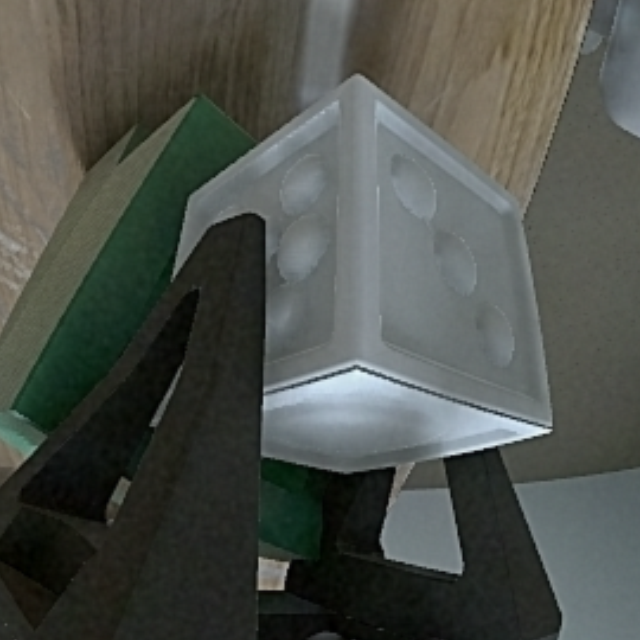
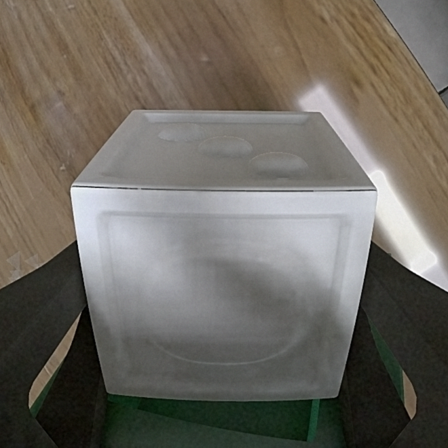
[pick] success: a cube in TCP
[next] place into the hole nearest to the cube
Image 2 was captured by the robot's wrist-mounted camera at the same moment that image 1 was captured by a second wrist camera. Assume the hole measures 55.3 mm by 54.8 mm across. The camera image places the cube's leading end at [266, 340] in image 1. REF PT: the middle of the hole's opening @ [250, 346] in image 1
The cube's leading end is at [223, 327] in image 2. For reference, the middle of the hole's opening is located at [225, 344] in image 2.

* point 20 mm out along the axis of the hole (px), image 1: [306, 331]
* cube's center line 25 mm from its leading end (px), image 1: [346, 309]
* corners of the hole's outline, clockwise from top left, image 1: [204, 191], [355, 309], [300, 497], [102, 390]
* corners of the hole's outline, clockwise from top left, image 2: [165, 270], [329, 292], [314, 442], [94, 396]
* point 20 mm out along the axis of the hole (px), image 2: [225, 292]
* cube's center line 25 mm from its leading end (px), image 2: [224, 251]
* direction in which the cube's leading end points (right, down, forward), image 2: [-0.01, 0.96, 0.27]
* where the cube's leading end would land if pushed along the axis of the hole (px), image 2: [223, 344]
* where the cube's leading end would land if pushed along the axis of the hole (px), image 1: [248, 345]

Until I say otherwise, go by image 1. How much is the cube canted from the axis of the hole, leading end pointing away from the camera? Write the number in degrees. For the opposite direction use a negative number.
-3

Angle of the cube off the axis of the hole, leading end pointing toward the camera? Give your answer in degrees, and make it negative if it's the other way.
3

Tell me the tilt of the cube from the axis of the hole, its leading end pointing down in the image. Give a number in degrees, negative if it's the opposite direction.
4

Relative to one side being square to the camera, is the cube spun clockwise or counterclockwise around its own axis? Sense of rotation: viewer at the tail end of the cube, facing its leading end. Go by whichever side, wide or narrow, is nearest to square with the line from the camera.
clockwise

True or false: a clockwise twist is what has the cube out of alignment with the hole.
False

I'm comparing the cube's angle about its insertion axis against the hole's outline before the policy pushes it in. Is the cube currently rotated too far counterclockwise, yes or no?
Yes.
